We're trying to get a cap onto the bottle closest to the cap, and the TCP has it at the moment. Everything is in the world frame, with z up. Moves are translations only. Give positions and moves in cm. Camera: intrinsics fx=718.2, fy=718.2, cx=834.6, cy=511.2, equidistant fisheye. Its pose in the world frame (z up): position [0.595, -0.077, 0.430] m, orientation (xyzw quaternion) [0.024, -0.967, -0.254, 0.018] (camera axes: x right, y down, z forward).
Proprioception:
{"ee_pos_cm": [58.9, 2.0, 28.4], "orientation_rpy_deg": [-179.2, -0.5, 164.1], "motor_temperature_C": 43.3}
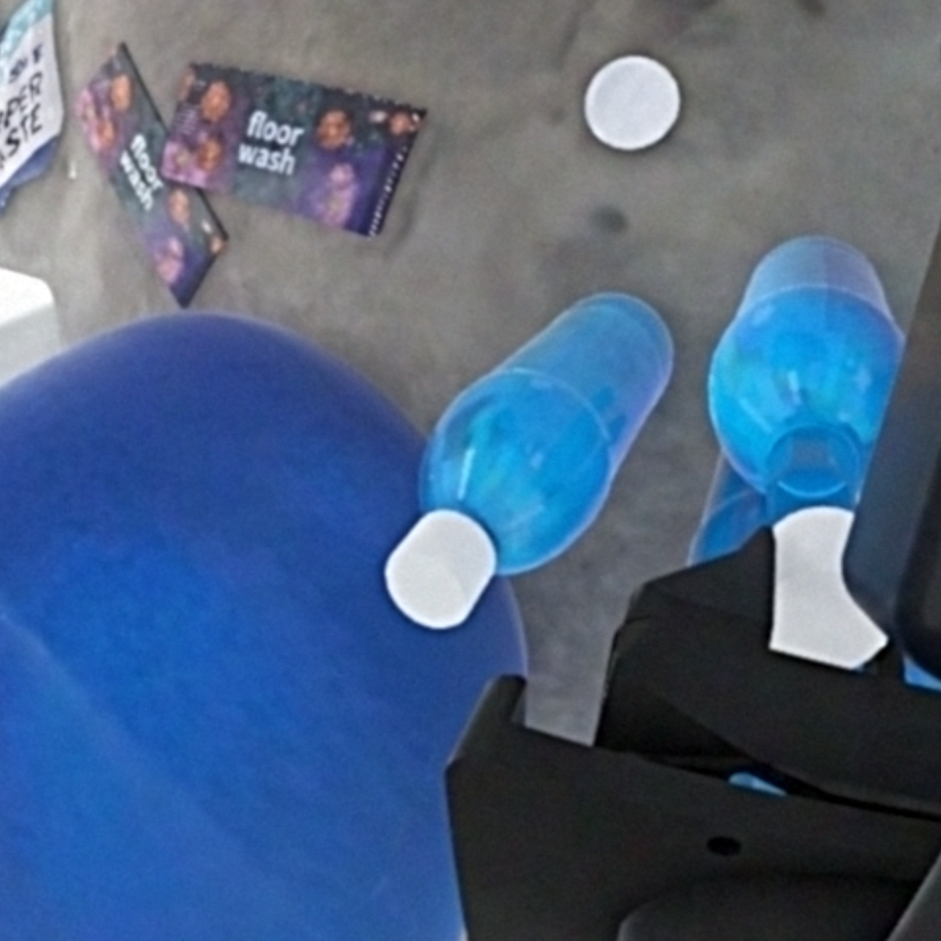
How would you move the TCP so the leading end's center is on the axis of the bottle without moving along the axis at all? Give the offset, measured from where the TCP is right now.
[0.3, -0.6, 0.0]

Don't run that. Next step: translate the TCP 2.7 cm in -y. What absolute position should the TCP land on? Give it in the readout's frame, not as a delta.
[58.9, -0.7, 28.4]
